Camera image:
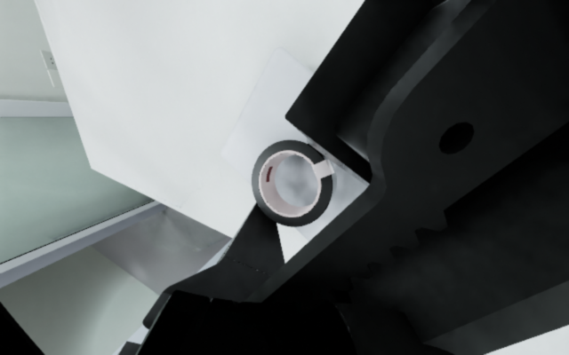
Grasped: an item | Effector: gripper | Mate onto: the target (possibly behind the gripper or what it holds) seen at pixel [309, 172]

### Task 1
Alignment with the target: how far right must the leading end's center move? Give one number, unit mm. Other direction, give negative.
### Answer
4

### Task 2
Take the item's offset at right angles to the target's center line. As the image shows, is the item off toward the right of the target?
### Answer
No

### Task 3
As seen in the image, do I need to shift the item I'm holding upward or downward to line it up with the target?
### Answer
upward

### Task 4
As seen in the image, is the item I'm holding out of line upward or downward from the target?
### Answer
downward

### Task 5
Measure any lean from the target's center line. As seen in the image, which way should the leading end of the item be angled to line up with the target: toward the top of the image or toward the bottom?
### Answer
top

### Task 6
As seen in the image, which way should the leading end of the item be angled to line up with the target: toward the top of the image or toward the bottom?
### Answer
top
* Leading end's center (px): [298, 180]
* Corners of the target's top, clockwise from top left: [275, 43], [458, 201], [334, 267], [218, 154]
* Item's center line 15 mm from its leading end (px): [290, 183]
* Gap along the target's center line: 14 mm
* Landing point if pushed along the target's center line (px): [303, 174]
